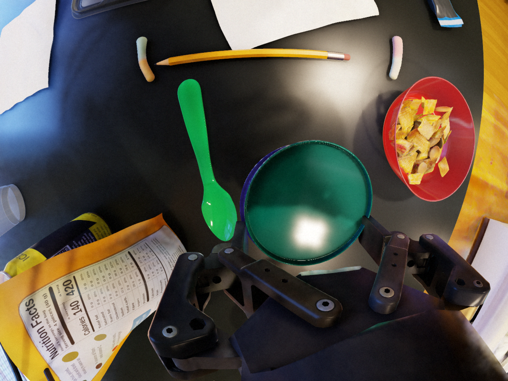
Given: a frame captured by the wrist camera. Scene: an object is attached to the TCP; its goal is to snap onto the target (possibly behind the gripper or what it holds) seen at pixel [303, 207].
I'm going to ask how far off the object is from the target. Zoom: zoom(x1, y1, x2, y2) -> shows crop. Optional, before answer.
zoom(200, 50, 460, 310)
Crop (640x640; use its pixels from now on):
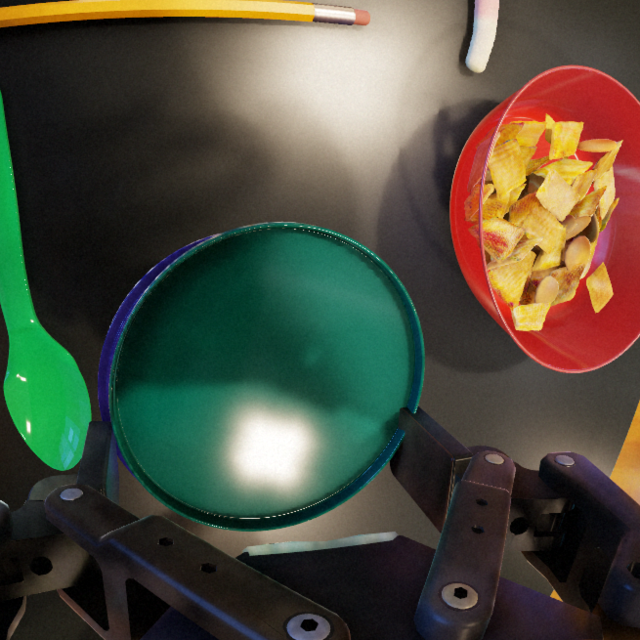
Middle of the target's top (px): [254, 388]
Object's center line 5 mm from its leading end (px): [275, 389]
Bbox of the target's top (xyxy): [99, 231, 394, 520]
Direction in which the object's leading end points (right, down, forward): [0.01, -0.28, 0.96]
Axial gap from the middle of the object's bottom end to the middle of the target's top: 4 mm
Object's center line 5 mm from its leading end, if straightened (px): [276, 389]
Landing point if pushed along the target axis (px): [268, 378]

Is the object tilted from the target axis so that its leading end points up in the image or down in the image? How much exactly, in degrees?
Up, 1°

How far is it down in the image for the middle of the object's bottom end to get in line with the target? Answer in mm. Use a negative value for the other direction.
3

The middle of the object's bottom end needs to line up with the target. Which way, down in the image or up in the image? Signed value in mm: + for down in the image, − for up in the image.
3
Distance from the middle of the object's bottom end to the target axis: 5 mm
